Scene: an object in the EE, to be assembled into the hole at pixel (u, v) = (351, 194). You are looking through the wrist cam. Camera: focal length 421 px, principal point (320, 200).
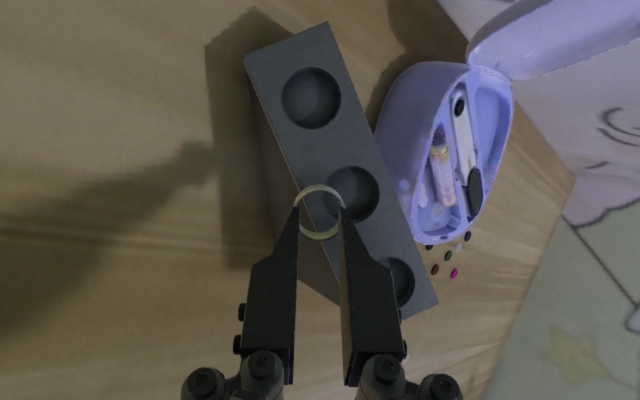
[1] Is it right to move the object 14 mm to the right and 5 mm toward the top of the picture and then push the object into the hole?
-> Not yet. Tilt the object's rear end 4 degrees to the right, pivoting on its leading end. Then make that move, and push it straight in.
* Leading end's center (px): (318, 209)
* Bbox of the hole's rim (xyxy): [322, 165, 379, 223]
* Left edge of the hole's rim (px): (322, 195)
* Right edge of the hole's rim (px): (379, 194)
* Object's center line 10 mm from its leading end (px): (319, 214)

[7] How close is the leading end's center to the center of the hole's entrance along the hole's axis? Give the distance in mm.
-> Hard to tell from nearly end-on: roughly 0 to 13 mm. A side view would settle it.
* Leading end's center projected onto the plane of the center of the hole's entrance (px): (316, 206)
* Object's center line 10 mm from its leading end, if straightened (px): (321, 213)
